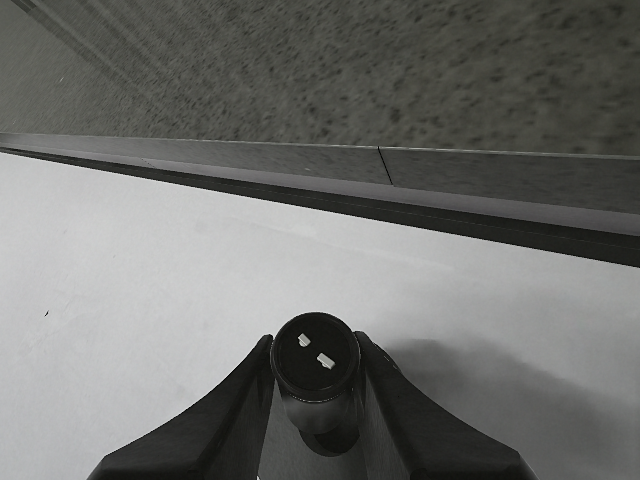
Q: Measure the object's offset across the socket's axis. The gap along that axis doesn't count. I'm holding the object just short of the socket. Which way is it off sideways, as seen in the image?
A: Left.
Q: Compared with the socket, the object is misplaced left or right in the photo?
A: Left
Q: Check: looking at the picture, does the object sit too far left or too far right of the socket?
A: Too far left
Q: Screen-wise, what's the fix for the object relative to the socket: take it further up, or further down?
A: Take it further down on the screen.
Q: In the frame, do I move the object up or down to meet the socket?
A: down
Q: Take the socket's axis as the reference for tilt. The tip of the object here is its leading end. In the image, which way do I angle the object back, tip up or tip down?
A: Tip up
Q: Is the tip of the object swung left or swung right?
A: It's swung left.
